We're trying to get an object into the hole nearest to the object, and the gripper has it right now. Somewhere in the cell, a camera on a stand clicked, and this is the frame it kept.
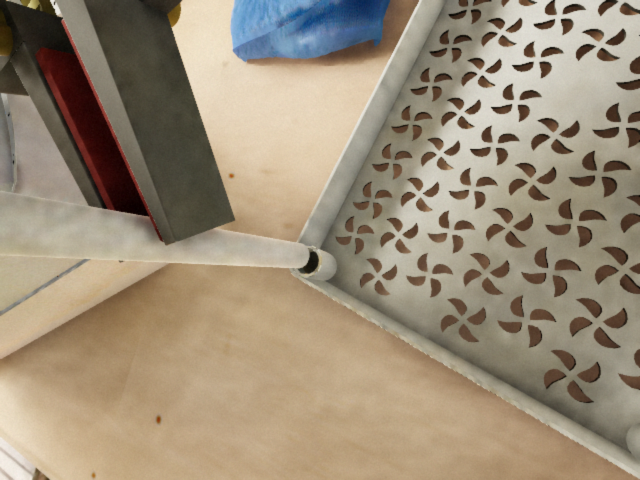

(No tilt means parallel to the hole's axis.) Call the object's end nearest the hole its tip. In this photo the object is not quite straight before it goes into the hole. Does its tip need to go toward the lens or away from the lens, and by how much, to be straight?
Away from the lens, 7°
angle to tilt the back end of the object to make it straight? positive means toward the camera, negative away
+7°
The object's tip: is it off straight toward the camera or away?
Toward, by 7°.
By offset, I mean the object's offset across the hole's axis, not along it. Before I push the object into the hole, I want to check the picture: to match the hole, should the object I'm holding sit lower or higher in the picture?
lower
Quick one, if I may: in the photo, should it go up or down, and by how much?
Down, 1 mm
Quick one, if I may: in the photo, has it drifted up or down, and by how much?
Up, 1 mm
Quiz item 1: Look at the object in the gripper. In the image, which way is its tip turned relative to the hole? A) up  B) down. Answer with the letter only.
A
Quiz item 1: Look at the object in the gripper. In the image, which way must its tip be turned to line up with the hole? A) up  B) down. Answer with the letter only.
B
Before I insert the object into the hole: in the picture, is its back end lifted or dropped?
Dropped
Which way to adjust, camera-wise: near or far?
Near.
